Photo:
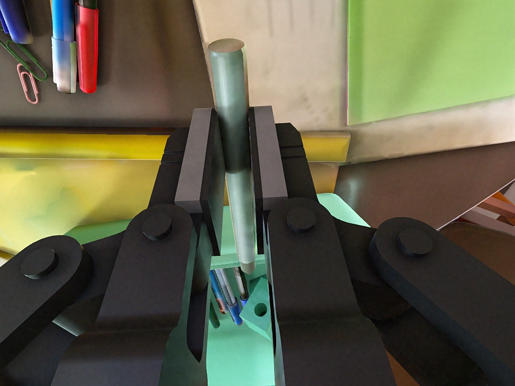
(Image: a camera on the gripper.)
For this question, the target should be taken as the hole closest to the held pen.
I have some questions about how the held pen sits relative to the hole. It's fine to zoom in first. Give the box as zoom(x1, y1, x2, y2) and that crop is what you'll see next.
zoom(200, 210, 340, 350)
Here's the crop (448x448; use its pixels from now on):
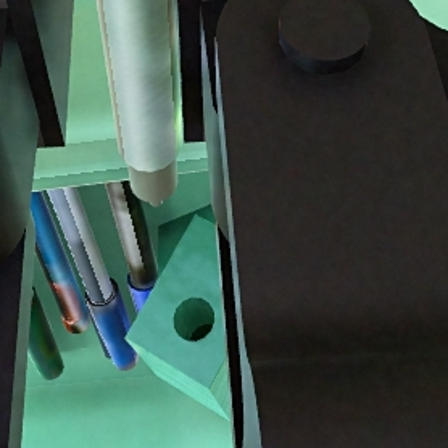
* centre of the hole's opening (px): (193, 319)
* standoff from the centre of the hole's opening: 87 mm
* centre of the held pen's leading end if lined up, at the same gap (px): (122, 191)
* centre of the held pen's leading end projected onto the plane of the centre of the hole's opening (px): (217, 328)
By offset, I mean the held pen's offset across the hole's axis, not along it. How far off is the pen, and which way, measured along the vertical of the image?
2 mm toward the bottom
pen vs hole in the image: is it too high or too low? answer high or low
low
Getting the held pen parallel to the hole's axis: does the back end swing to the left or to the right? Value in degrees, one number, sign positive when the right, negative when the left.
-6.9
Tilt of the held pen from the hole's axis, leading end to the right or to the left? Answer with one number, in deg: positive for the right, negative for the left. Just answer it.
-6.9
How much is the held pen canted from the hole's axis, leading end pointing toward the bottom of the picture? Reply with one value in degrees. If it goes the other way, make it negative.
7.5
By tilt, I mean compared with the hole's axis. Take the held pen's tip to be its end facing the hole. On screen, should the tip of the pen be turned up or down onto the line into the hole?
up
